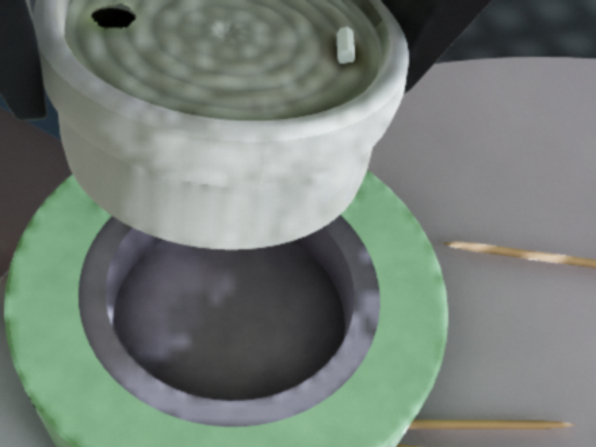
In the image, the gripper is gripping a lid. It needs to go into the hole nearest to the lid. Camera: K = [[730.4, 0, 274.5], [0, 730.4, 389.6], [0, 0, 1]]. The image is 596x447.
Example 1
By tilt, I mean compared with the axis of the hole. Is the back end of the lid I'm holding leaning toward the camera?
No.
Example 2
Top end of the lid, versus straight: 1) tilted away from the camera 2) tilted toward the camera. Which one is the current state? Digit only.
1
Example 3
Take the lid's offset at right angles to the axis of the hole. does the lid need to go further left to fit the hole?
no
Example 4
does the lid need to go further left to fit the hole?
no
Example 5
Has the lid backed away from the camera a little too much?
No
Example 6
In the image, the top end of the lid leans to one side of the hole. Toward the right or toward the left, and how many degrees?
Toward the right, 2.8°
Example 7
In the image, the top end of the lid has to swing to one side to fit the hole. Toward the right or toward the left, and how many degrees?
Toward the left, 2.8°
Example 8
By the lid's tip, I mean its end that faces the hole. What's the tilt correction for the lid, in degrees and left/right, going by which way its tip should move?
2.8° right
